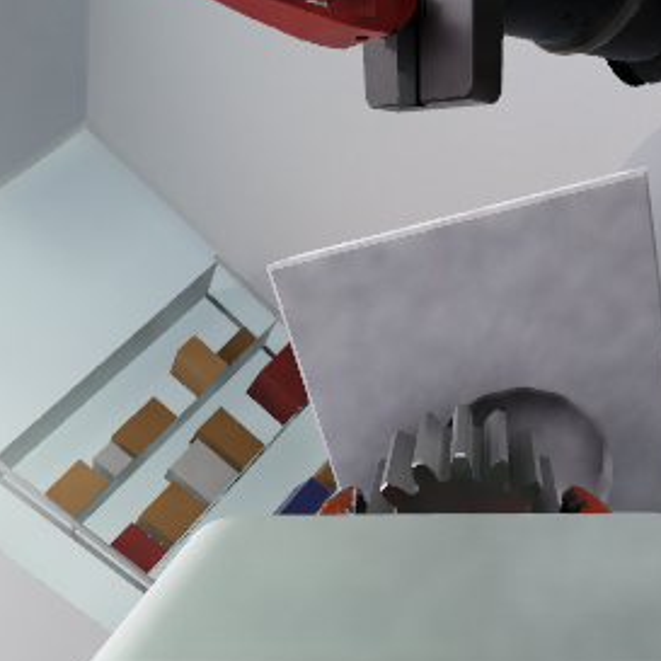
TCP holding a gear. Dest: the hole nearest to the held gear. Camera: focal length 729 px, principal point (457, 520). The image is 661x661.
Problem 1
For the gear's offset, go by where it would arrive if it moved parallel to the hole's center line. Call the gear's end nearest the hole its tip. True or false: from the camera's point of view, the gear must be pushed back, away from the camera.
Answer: True
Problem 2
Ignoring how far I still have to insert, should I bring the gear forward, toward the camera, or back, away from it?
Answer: I should bring it back.
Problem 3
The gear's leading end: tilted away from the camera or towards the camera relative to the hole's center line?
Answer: towards
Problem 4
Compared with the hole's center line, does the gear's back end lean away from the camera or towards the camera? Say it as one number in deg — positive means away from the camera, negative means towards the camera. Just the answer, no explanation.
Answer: +8
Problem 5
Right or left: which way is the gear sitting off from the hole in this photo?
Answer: left
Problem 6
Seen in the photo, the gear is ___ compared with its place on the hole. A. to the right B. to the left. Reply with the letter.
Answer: B
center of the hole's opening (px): (520, 477)
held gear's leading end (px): (464, 486)
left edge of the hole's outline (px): (429, 477)
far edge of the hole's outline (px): (519, 558)
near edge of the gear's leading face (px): (462, 403)
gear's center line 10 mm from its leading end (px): (464, 507)
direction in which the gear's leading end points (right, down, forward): [0.02, -0.53, 0.85]
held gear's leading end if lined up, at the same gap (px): (522, 489)
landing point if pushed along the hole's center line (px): (465, 473)
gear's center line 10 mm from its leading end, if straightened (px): (463, 502)
